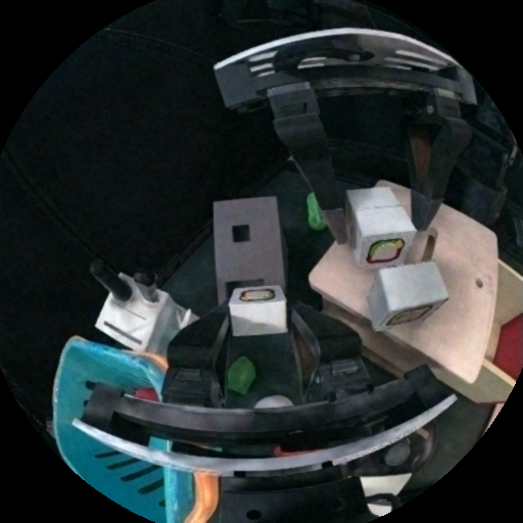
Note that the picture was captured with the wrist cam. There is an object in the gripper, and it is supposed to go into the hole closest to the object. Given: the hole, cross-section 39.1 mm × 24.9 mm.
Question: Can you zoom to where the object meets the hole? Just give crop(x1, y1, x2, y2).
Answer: crop(190, 240, 300, 350)
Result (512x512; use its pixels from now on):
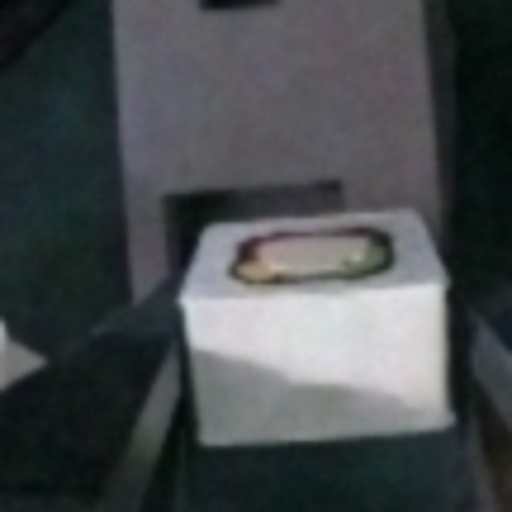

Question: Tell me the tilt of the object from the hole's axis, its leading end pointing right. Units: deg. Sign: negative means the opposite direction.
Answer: -1

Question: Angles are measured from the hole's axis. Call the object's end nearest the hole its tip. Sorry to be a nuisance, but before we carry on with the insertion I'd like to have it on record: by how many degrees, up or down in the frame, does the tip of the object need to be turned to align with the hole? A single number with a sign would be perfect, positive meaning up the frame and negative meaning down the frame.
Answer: -13°

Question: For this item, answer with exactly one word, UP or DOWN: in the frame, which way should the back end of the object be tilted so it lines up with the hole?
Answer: UP

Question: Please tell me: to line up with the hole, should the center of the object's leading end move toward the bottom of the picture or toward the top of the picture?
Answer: up

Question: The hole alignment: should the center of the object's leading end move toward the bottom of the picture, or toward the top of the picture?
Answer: up

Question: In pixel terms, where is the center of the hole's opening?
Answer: x=256, y=245

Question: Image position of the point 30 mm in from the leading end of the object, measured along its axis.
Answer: x=318, y=349

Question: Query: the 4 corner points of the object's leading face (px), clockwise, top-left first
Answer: x=206, y=223, x=416, y=209, x=421, y=328, x=219, y=342

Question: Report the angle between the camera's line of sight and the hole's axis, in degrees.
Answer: 6 degrees

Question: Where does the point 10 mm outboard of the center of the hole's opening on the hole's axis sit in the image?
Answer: x=252, y=249

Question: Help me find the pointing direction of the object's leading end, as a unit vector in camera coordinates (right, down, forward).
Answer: [-0.03, -0.15, 0.99]

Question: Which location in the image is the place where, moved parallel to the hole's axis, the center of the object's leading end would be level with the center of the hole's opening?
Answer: x=317, y=258
